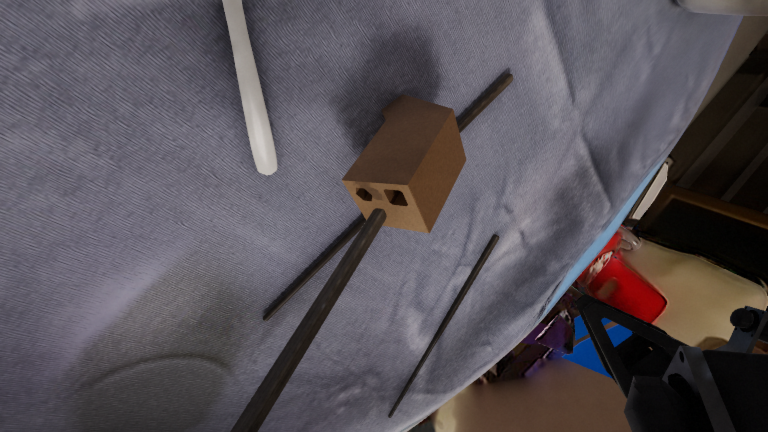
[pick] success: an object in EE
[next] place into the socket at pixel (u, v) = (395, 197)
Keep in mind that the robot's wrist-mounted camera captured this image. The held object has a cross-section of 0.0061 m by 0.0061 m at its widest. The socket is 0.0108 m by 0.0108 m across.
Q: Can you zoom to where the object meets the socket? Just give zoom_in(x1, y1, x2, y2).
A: zoom_in(320, 170, 420, 270)
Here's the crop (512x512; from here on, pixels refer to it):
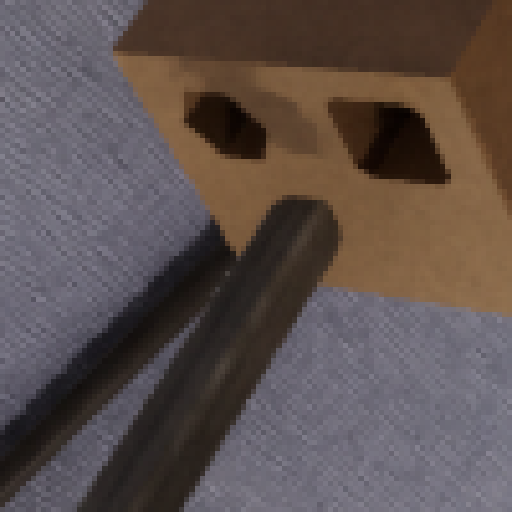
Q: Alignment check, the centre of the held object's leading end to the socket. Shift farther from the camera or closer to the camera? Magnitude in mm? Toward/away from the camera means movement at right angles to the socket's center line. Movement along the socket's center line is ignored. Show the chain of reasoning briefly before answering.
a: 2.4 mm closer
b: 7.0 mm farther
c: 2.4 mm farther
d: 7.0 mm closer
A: Leading end at (315, 211), socket at (388, 142)
Gap along the axis ≈ 6.4 mm
Pushed straight in, it lands at (345, 162)
Its miss has a component of 39.6 px farther from the camera
Scale that way ≈ 5.67 px/mm
Offset = 39.6 / 5.67 = 7.0 mm
Answer: d
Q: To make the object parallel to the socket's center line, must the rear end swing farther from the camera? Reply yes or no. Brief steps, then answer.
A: If it were straight, the object would be seen about 60° from end-on
It's seen about 53° from end-on
Its rear end leans 60 - 53 = 7° closer to the camera, so its leading end points farther from the camera
Answer: Yes
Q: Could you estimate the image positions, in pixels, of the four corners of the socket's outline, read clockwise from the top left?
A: (320, 97), (417, 105), (456, 187), (361, 176)
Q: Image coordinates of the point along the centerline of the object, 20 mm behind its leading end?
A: (218, 366)
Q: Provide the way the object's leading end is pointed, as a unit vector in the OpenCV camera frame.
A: [0.42, -0.69, 0.59]
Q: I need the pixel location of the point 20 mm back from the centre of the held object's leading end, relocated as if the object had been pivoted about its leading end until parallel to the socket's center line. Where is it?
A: (213, 376)
